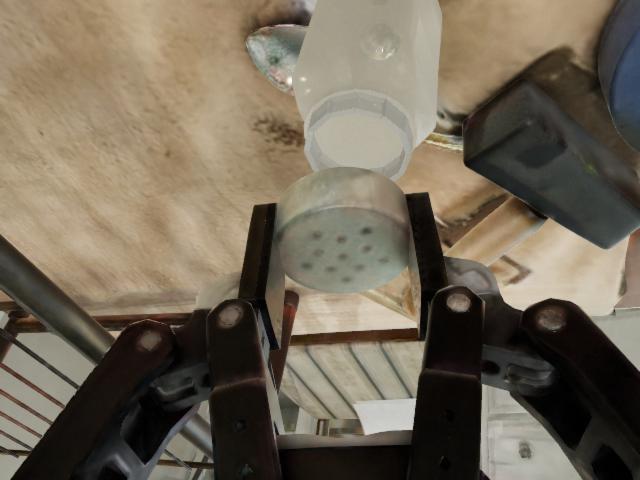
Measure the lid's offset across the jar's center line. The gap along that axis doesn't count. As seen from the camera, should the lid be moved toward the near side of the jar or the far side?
near
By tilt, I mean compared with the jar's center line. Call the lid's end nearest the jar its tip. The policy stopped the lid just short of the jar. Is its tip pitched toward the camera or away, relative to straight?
Its tip is pitched away from the camera.
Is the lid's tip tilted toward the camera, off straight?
No.
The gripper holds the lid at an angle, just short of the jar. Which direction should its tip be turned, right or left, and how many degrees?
Right, 9 degrees
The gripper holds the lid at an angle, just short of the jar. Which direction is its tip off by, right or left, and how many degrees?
Left, 9 degrees
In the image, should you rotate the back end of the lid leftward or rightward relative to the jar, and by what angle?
Leftward, 9°
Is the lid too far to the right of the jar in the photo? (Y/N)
N
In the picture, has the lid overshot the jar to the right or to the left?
It has overshot to the left.
